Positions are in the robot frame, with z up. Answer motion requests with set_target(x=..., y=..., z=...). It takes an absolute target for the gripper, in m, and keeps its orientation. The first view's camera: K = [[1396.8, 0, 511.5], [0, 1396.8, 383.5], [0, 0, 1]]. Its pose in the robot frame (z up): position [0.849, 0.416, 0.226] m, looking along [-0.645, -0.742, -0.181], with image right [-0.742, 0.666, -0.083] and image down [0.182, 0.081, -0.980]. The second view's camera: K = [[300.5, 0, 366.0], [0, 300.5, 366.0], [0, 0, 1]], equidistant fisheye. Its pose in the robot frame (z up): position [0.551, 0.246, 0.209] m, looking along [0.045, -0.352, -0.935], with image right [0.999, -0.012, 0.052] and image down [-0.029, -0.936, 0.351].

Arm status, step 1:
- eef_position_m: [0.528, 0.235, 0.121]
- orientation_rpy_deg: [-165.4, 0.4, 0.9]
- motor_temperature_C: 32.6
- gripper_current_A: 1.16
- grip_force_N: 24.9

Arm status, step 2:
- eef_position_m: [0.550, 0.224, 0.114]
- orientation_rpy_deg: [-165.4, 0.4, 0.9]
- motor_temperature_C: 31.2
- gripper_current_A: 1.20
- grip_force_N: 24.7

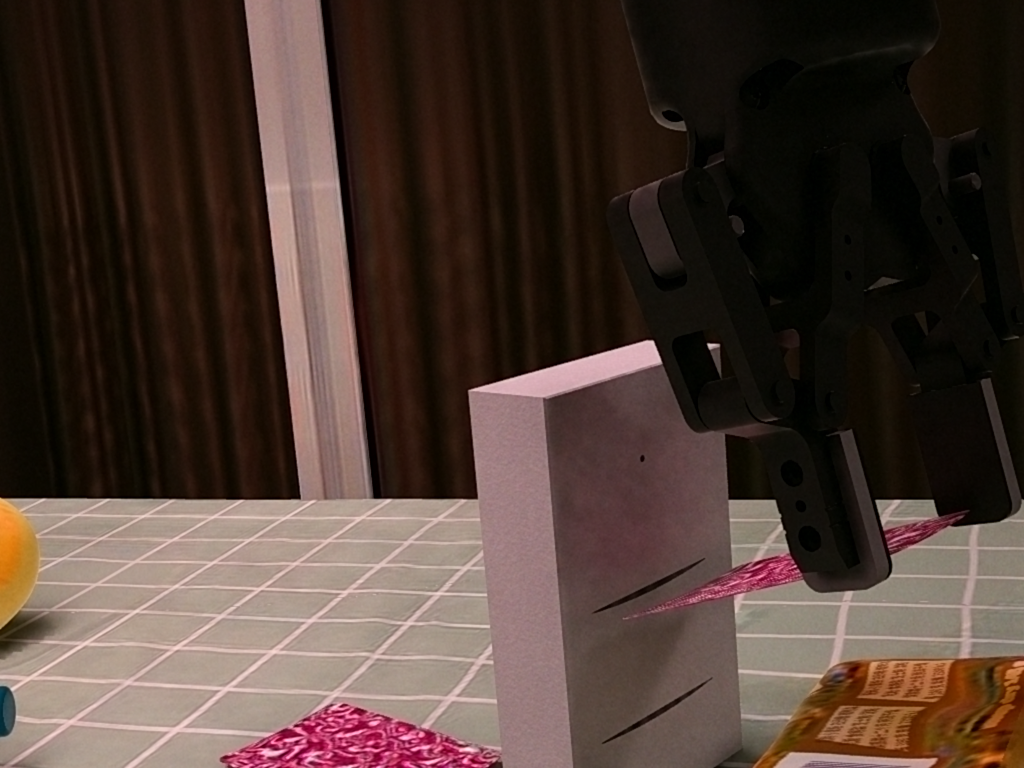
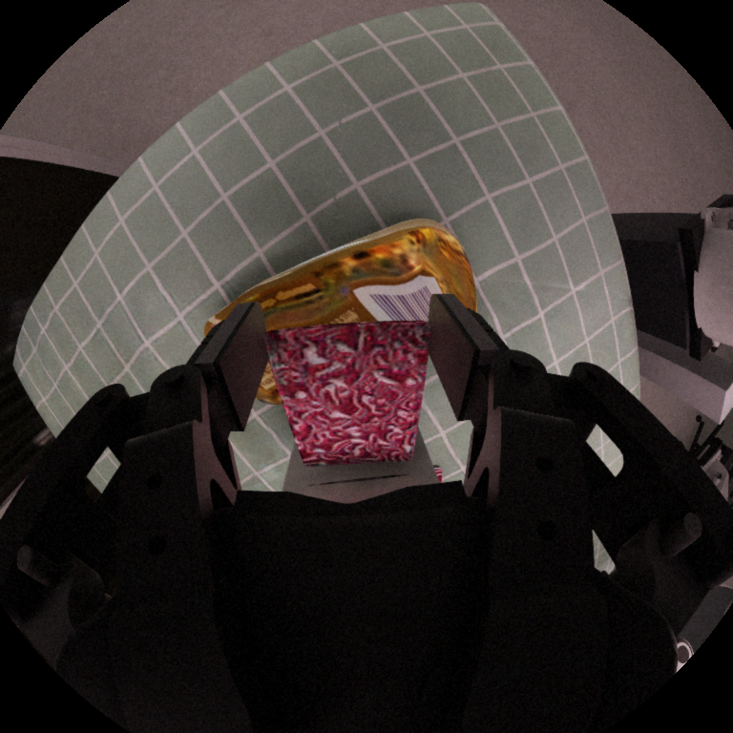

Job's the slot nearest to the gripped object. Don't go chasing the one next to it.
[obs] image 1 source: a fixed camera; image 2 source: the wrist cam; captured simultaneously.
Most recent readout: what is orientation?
[-165.4, 0.4, 0.9]

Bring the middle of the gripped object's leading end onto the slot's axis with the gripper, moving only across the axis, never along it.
set_target(x=0.550, y=0.224, z=0.114)
